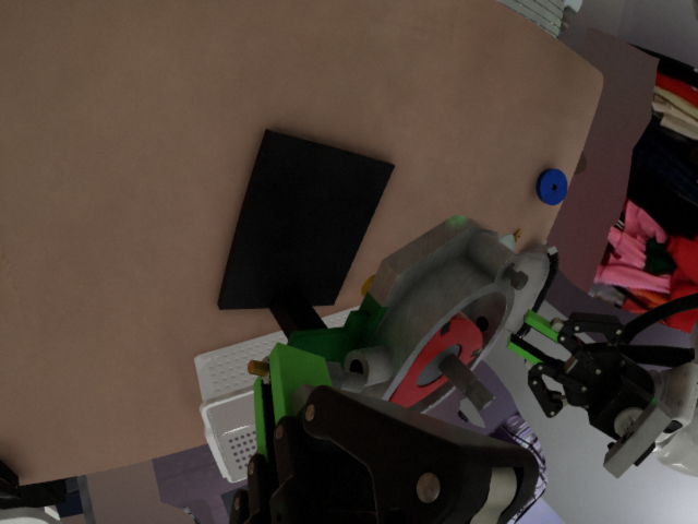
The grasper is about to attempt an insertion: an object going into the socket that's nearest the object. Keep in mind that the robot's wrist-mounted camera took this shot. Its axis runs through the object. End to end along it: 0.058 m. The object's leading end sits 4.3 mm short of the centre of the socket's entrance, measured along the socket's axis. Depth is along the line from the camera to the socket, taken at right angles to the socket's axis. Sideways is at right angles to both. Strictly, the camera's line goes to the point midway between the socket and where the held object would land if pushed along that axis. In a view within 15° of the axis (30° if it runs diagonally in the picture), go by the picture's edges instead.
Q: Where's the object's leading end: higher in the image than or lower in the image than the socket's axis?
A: lower

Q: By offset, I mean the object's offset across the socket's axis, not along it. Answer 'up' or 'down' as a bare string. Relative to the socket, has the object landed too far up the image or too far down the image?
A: down

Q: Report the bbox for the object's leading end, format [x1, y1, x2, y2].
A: [352, 373, 365, 393]

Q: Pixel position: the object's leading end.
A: (358, 383)

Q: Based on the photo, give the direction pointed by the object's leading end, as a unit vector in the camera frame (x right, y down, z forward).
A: [0.77, 0.30, 0.57]

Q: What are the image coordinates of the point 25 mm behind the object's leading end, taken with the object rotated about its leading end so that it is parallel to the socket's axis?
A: (316, 391)

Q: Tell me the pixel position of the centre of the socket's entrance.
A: (356, 369)

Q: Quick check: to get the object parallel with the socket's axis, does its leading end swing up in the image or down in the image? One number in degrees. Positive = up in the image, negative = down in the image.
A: 15

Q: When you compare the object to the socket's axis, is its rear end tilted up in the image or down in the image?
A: up

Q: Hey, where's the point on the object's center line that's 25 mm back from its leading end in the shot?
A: (316, 377)

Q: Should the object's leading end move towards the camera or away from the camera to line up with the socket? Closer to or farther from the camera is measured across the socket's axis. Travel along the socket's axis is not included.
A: away

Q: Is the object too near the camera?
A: Yes

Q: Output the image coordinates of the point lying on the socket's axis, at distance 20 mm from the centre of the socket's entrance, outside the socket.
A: (323, 374)

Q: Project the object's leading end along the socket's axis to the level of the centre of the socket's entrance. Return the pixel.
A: (365, 381)

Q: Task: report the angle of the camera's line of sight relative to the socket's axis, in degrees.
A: 52
